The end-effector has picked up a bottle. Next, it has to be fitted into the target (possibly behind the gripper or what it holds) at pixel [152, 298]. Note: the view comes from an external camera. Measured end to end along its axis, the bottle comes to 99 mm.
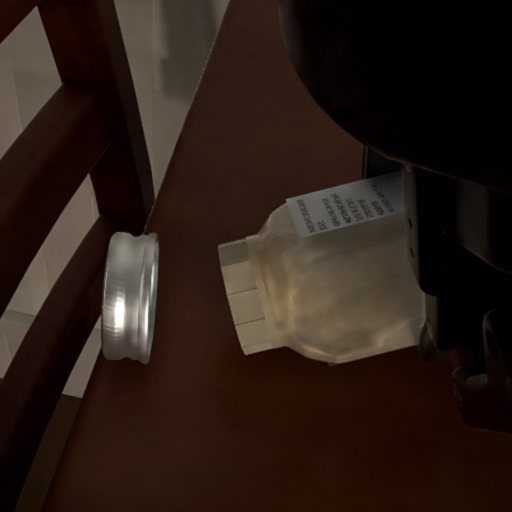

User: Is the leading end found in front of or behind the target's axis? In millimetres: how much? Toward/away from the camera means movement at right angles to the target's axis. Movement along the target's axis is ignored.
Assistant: Can't tell exactly from this view: somewhere between 15 mm in front and 8 mm behind. I'd look again from closer, or from another side.

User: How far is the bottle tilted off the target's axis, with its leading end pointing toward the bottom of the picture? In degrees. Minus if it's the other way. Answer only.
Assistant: 18

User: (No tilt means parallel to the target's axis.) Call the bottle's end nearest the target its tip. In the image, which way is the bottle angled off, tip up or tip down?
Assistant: Tip down

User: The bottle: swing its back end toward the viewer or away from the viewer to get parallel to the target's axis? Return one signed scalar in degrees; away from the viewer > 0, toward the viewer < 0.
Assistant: 6

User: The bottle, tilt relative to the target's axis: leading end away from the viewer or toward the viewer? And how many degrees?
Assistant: 6 deg away
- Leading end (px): (231,299)
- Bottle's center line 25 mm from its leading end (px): (309,279)
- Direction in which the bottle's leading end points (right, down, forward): [-0.97, 0.24, 0.01]
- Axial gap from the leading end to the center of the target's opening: 24 mm
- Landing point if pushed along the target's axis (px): (152,294)
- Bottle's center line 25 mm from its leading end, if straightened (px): (311,304)
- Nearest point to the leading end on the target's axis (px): (230,303)
